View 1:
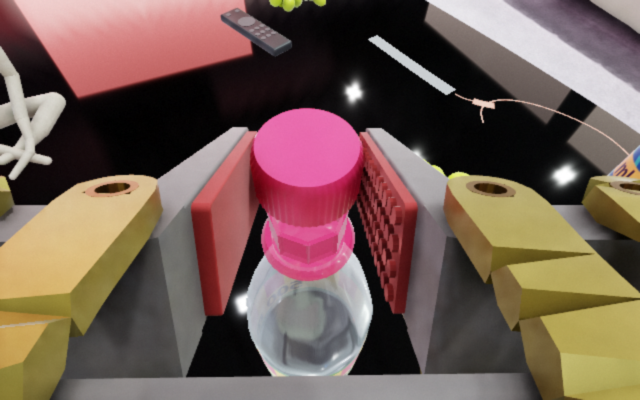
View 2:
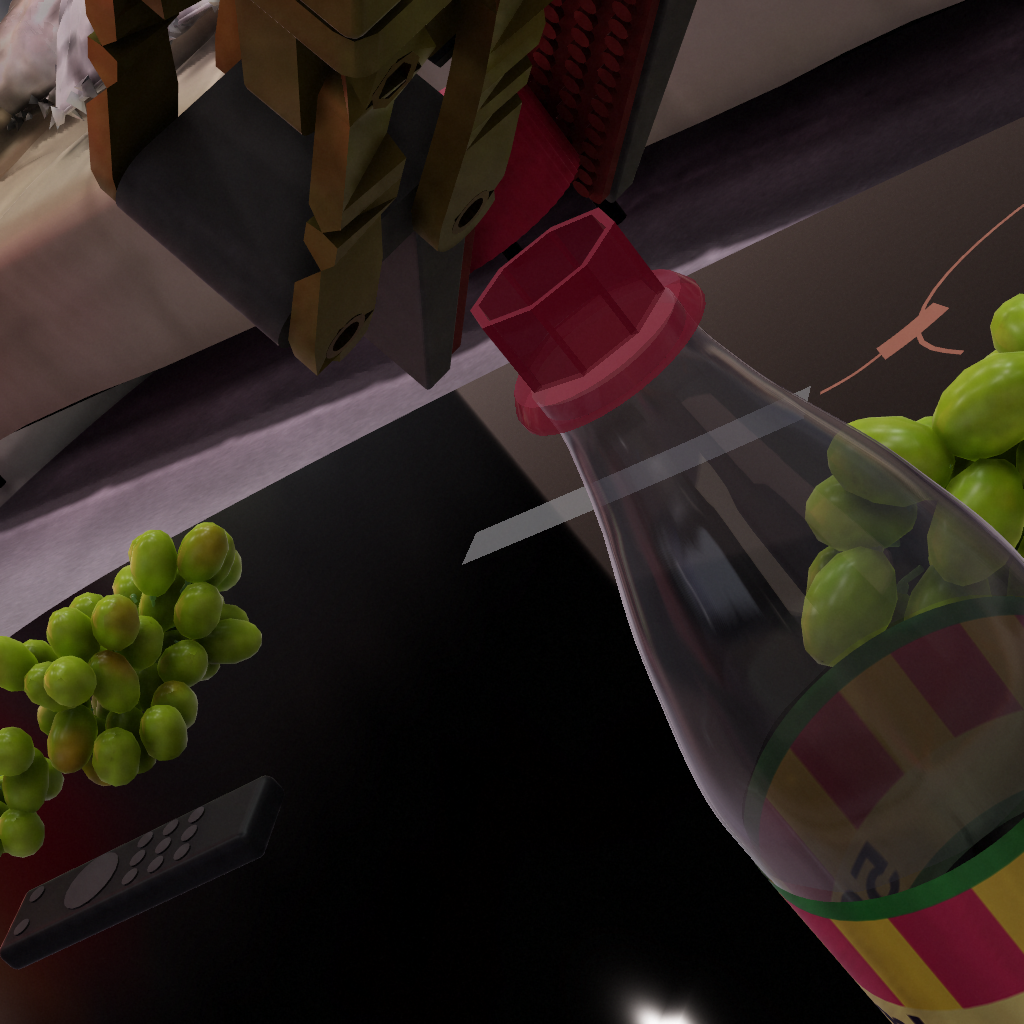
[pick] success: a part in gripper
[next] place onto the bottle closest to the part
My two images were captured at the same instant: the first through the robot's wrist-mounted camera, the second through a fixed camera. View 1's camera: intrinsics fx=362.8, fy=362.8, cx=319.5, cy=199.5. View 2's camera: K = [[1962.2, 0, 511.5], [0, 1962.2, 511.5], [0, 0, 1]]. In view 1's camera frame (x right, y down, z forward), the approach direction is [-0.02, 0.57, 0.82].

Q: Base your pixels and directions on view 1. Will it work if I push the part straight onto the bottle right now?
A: No. Shift the part 3.6 mm toward the viewer. Then slide it straight on.
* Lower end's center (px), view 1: (307, 182)
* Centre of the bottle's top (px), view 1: (307, 209)
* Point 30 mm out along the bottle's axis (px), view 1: (306, 140)
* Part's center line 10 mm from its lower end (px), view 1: (307, 159)
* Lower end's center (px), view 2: (490, 220)
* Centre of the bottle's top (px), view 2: (541, 267)
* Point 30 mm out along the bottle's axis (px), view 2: (409, 98)
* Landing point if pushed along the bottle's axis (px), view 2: (528, 267)
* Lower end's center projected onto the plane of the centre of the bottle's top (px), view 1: (307, 199)

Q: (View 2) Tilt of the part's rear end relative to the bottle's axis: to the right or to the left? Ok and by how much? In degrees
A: 1° right

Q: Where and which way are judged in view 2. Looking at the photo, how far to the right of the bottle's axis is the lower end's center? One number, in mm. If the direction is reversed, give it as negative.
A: -1.5
